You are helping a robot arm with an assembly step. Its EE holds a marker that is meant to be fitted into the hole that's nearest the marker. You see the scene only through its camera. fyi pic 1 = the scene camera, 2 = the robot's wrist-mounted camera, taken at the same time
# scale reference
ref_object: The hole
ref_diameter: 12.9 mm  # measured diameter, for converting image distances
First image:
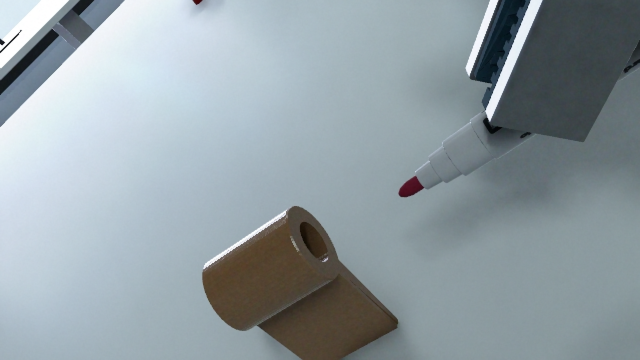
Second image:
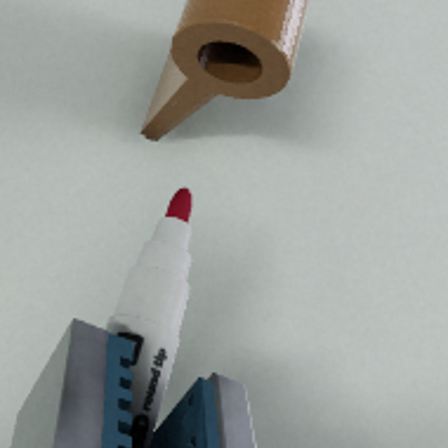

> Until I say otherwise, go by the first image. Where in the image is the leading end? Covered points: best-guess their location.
(399, 195)
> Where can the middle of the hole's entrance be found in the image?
(314, 241)
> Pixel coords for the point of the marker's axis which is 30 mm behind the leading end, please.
(494, 132)
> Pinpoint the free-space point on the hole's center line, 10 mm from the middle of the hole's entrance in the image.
(342, 223)
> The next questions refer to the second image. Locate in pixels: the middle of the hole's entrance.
(229, 63)
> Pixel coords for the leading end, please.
(185, 188)
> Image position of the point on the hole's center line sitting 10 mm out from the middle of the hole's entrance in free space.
(217, 103)
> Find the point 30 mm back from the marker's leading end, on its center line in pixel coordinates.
(138, 347)
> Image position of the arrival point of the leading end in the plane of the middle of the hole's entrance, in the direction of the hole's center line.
(224, 66)
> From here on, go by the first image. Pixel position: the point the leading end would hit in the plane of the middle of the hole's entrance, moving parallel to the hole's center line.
(318, 245)
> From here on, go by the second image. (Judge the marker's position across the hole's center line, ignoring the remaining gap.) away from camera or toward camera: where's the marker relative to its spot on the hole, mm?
away from camera, 1.6 mm
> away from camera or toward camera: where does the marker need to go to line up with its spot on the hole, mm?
toward camera, 1.6 mm
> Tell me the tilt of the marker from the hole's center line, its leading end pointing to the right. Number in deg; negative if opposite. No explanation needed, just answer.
-1
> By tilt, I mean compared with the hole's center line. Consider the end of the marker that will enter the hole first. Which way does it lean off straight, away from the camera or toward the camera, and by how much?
Away from the camera, 2°
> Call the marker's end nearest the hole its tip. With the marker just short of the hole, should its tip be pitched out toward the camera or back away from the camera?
Out toward the camera
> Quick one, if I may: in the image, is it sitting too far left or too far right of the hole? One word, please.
left
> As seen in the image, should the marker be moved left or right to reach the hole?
Right
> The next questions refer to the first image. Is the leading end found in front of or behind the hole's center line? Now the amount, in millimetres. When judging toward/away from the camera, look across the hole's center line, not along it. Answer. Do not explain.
behind, 0.8 mm
